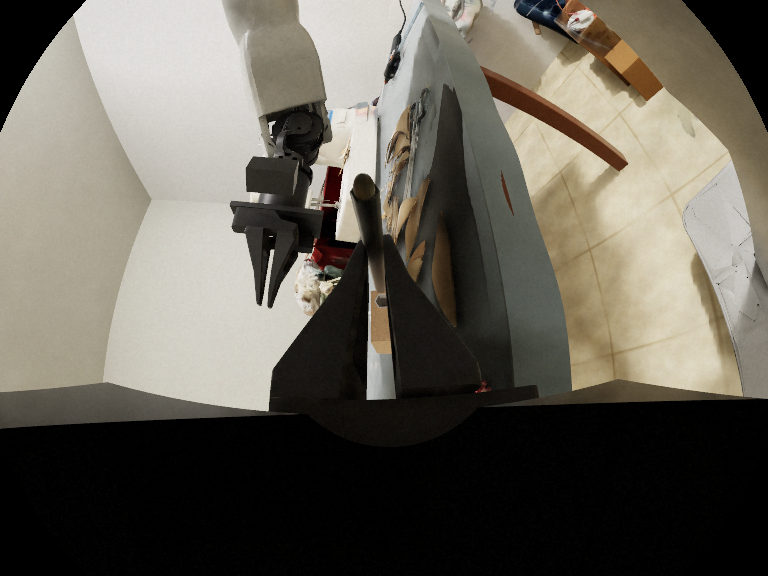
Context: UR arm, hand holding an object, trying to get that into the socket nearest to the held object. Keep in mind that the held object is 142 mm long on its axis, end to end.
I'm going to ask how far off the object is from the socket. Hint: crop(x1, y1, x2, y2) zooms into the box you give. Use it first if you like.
crop(340, 230, 440, 330)
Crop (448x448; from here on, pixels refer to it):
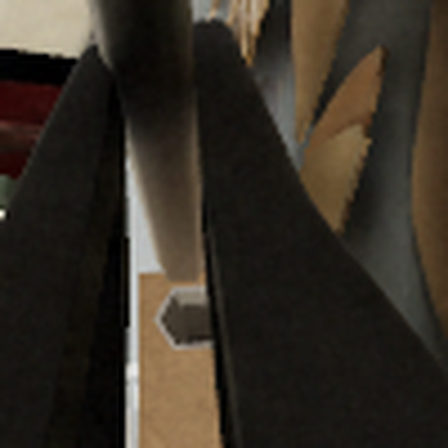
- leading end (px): (182, 259)
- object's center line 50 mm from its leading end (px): (168, 175)
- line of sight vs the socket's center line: 27 degrees
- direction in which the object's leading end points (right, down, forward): [0.02, 0.21, 0.98]
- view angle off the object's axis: 12 degrees
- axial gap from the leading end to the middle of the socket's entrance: 28.8 mm
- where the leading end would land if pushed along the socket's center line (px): (202, 333)
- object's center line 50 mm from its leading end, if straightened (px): (133, 78)
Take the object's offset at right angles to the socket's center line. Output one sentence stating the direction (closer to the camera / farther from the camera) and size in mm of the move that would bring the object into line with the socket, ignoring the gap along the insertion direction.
Move it 3.9 mm farther from the camera.
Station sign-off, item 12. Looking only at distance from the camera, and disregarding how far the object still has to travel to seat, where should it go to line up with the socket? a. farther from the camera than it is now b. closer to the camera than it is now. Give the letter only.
a
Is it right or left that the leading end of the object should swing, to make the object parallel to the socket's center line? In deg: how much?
right, 1 degree
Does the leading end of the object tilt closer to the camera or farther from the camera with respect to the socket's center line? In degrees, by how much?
farther, 17 degrees
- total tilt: 18 degrees
